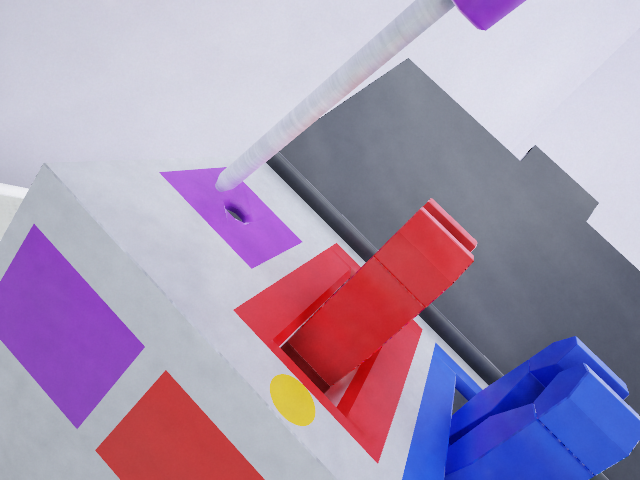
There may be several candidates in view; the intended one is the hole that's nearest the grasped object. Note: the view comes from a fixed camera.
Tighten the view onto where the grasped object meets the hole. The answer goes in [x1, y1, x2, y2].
[120, 70, 310, 260]
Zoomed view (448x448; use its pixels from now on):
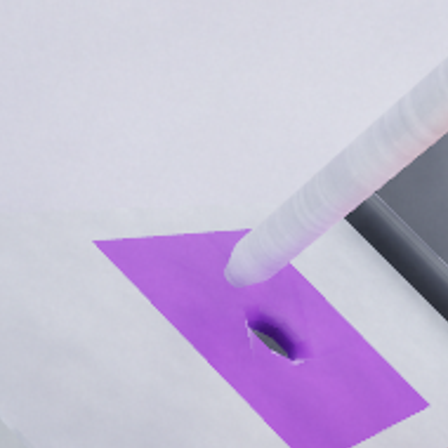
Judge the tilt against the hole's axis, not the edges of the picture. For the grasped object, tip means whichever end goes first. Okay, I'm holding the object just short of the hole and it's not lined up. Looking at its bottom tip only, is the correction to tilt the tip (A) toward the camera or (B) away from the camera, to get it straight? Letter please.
A
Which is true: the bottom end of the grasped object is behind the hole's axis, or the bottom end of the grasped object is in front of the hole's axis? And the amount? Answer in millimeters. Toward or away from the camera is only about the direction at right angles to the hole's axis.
In front, 7.8 mm
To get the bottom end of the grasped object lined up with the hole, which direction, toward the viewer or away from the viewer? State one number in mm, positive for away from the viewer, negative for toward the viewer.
7.8
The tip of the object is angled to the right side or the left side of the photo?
It is angled to the left side.
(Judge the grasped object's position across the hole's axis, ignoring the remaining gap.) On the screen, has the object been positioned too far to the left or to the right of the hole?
It has been positioned too far to the left.
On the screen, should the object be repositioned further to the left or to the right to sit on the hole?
It should be repositioned further to the right.
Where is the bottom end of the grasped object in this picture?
(233, 277)
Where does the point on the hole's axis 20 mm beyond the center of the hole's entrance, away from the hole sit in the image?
(380, 206)
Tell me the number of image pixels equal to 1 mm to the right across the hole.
8.5
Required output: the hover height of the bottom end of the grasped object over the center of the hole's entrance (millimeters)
5.5 mm
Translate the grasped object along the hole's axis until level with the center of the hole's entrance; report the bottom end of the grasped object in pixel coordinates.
(206, 313)
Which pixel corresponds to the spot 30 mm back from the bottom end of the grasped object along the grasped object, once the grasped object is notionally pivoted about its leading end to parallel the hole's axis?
(401, 58)
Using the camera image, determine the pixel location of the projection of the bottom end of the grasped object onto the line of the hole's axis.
(306, 298)
